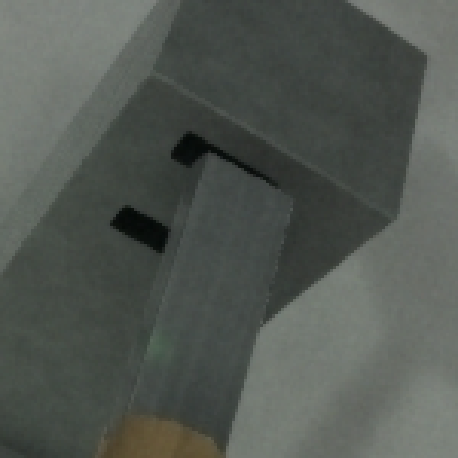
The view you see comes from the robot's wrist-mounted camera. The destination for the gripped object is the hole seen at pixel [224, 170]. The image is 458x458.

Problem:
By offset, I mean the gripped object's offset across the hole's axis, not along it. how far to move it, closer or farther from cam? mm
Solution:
farther, 7 mm

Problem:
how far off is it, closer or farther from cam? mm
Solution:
closer, 7 mm

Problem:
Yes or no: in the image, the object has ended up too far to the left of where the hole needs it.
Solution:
No

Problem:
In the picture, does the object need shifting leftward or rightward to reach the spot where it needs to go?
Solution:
It needs shifting leftward.

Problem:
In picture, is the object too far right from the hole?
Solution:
Yes

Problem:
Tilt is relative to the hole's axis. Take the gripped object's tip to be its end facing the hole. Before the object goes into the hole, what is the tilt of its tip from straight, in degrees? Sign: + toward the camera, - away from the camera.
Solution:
+8°

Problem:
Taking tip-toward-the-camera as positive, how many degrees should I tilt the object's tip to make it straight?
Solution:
-8 degrees

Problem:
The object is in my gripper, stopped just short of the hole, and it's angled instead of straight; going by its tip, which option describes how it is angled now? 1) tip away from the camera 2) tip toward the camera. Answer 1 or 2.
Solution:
2
